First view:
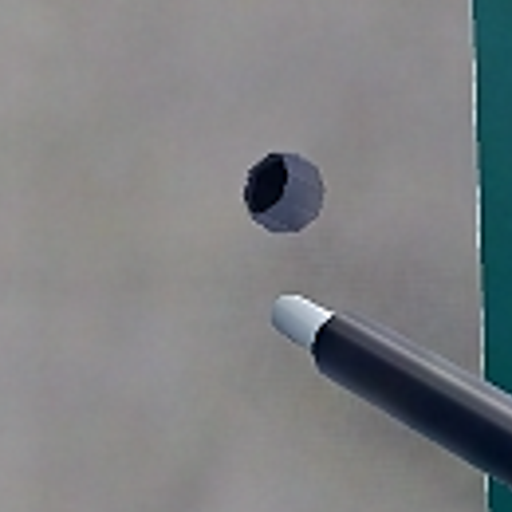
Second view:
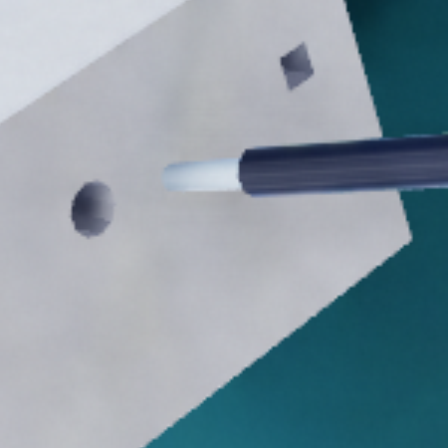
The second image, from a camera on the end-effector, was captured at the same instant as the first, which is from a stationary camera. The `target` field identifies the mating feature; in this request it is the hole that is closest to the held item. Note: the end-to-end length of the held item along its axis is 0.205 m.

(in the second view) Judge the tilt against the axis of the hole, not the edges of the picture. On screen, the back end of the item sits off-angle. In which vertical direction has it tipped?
Up
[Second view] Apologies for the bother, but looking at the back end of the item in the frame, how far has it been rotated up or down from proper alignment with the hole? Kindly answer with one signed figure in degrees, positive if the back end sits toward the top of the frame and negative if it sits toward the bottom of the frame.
+10°
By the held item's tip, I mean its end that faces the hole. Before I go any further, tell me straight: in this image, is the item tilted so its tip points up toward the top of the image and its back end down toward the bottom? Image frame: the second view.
No
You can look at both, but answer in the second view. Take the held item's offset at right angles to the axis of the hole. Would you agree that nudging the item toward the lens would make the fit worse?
No
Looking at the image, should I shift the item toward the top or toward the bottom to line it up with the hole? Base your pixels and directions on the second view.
Shift it toward the bottom of the image.
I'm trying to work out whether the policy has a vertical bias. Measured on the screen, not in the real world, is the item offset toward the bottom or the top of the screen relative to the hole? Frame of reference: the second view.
Top
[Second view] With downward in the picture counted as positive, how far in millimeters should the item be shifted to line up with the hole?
+4 mm
